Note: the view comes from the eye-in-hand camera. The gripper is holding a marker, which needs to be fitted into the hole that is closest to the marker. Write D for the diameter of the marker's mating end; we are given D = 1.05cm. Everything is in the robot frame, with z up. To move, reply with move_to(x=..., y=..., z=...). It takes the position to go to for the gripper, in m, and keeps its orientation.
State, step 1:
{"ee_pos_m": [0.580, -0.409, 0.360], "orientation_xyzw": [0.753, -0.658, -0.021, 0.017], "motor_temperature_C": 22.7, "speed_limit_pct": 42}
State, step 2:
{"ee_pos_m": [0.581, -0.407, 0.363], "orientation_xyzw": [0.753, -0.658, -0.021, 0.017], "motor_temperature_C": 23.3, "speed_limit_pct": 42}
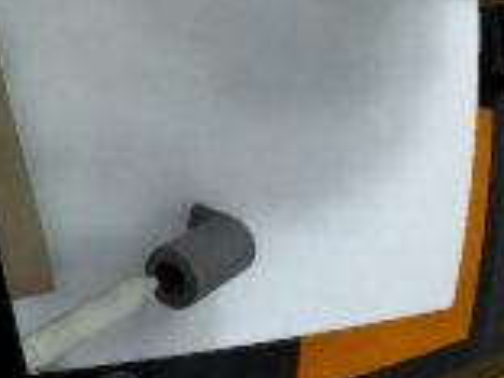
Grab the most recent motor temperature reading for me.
23.3 C
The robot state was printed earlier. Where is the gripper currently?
[0.581, -0.407, 0.363]
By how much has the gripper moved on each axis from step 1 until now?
[0.001, 0.002, 0.003]
